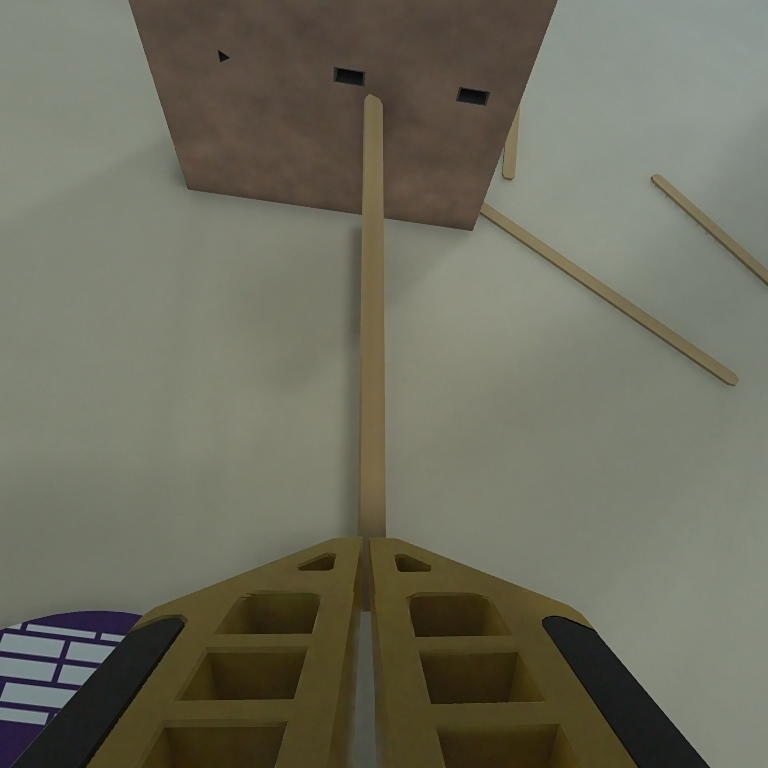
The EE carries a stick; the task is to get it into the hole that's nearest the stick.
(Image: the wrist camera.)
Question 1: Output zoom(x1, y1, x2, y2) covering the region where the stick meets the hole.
zoom(320, 30, 470, 180)
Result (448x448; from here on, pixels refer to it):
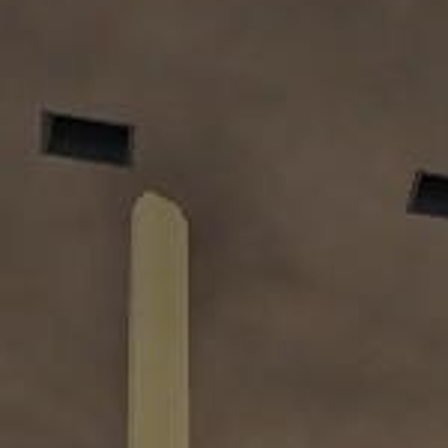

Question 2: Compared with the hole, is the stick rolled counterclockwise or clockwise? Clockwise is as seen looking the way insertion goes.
Clockwise

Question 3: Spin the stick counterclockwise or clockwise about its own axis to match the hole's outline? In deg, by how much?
21.2° counterclockwise

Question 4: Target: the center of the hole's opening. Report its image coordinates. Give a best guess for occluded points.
[87, 139]

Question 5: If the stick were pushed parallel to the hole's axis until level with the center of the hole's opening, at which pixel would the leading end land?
[168, 148]

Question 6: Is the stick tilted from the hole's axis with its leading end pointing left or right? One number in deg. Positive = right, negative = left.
-5.9

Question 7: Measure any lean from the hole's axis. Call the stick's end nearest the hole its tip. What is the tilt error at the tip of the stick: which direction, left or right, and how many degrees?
Left, 5.9°

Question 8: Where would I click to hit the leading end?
[159, 203]

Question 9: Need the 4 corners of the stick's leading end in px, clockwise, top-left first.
[140, 187], [183, 207], [177, 218], [134, 198]

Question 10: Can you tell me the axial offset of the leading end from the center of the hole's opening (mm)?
8.5

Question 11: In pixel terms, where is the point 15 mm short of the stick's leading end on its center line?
[159, 309]
